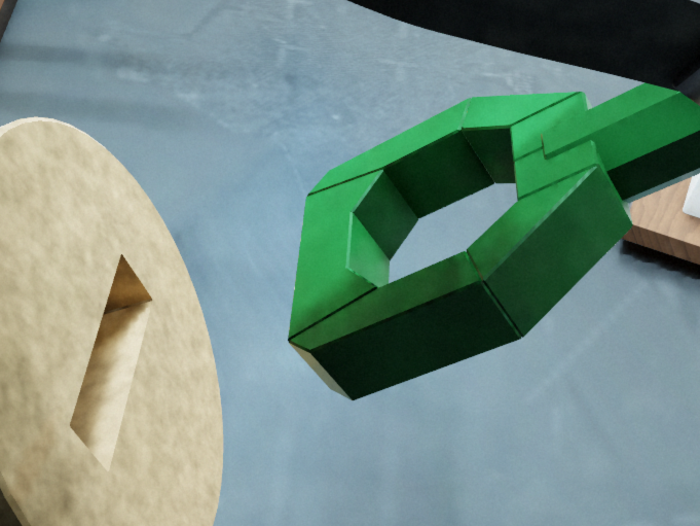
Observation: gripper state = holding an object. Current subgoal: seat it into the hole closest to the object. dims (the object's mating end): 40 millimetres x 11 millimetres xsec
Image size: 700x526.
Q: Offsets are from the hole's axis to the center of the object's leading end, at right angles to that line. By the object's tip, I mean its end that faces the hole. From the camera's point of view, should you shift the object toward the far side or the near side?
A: The far side
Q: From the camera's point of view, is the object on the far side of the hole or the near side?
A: The near side
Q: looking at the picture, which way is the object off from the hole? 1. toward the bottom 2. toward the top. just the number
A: 2
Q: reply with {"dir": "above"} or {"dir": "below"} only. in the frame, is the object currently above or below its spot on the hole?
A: {"dir": "above"}
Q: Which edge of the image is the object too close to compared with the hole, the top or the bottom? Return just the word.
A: top
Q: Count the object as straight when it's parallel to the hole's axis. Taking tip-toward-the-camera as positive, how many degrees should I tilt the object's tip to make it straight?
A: 7 degrees
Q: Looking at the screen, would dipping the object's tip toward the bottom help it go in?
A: No
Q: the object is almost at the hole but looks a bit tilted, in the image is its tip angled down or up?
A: its tip is angled down.
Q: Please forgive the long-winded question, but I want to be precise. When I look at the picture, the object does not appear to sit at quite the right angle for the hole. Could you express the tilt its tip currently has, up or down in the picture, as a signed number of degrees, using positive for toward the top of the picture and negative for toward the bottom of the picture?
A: -8°
